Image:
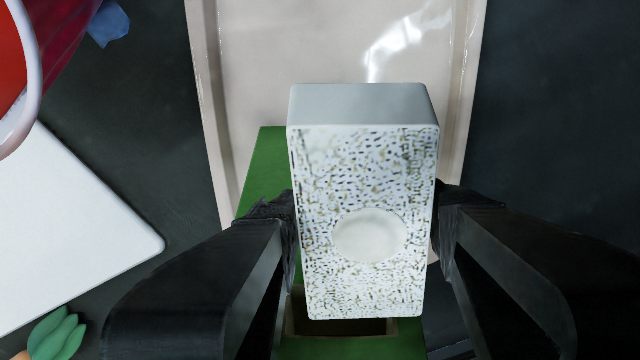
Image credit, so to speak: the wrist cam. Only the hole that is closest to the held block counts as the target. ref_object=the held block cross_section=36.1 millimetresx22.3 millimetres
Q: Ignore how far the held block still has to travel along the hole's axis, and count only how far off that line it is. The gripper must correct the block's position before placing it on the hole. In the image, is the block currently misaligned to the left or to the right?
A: To the right
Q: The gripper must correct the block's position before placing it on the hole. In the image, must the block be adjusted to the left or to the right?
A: To the left
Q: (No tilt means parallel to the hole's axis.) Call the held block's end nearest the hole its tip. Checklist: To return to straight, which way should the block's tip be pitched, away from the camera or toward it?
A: The tip should be pitched 4° toward the camera.
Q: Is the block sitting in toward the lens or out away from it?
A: in
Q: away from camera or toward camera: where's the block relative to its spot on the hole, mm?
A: toward camera, 4 mm
